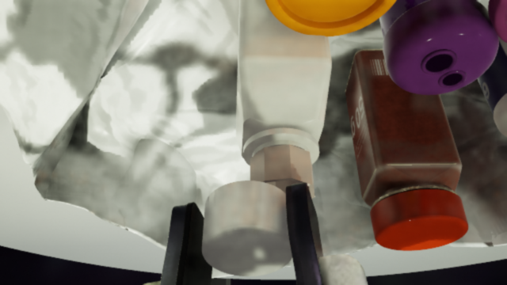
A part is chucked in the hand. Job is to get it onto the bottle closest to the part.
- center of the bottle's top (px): (282, 194)
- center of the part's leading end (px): (248, 209)
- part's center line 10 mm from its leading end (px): (248, 233)
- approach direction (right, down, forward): [0.00, -0.83, 0.55]
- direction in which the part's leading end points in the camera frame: [0.00, -0.69, 0.72]
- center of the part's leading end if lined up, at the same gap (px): (284, 217)
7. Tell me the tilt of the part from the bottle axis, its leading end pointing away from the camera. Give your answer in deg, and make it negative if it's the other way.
12
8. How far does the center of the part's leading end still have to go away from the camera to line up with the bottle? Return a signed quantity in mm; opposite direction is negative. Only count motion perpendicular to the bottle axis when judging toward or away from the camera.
8
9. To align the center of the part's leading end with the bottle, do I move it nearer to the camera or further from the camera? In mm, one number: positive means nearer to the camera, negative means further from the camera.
-8
